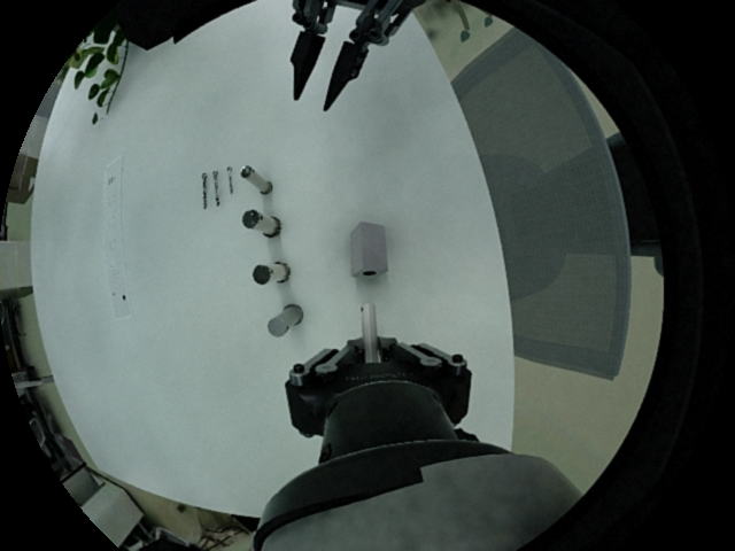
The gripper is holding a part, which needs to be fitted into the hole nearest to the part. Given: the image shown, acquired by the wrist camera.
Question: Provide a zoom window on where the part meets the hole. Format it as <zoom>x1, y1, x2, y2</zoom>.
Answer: <zoom>320, 250, 440, 370</zoom>
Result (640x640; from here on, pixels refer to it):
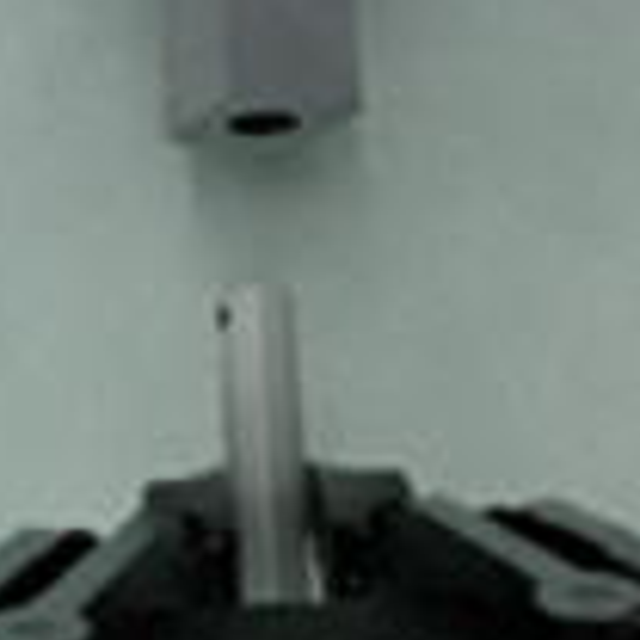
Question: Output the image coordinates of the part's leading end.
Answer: (255, 299)
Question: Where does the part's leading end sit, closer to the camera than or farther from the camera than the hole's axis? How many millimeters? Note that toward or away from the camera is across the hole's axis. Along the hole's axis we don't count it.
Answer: Can't tell exactly from this view: somewhere between 11.0 mm closer and 5.0 mm farther. A closer look or another angle would help.
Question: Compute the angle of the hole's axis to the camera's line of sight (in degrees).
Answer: 72.2°
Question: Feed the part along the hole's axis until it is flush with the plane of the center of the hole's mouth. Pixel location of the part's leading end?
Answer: (247, 115)
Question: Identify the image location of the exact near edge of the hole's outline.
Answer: (263, 111)
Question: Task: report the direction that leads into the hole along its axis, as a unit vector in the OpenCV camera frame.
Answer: [-0.04, -0.95, 0.30]
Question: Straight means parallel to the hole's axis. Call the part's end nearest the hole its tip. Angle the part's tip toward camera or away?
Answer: toward
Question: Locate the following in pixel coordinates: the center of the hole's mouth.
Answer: (263, 123)
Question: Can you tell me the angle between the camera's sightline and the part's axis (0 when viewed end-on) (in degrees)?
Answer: 68.7°
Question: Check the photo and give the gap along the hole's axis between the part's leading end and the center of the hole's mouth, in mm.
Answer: 34.2 mm
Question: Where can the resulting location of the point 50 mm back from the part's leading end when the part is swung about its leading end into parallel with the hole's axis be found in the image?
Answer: (268, 584)
